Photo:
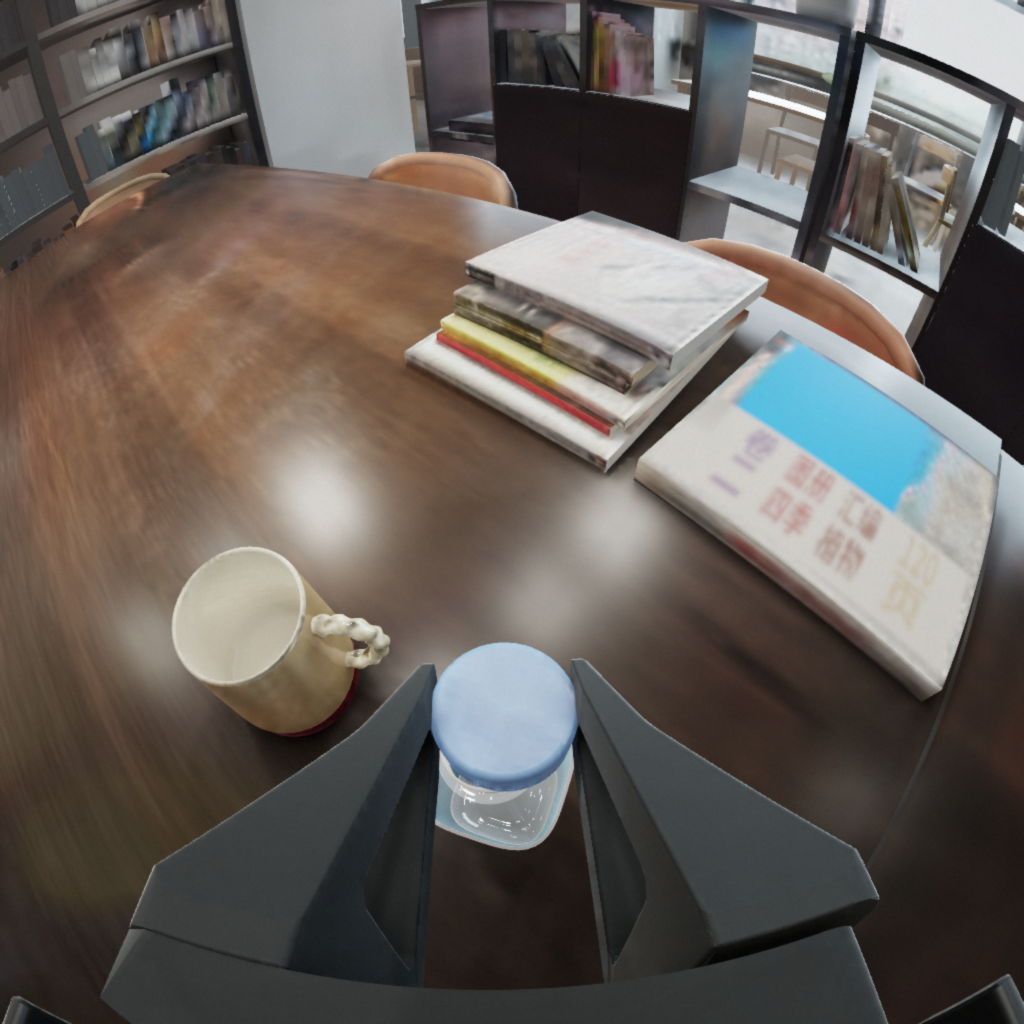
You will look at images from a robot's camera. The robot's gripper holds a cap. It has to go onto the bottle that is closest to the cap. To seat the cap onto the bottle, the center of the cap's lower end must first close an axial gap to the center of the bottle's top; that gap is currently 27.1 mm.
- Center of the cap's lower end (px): [505, 726]
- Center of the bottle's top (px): [485, 743]
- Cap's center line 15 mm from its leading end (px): [503, 709]
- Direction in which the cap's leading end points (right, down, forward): [0.01, 0.60, 0.80]
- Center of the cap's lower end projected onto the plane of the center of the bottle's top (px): [509, 748]
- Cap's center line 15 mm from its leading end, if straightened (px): [502, 709]
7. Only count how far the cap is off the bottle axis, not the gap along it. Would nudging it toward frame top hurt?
No
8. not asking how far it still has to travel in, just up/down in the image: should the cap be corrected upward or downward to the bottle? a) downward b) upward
b
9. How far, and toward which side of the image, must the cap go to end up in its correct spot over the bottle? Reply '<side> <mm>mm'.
left 6.6mm
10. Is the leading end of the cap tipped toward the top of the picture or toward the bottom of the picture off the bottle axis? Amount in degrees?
Down, 0.3 degrees
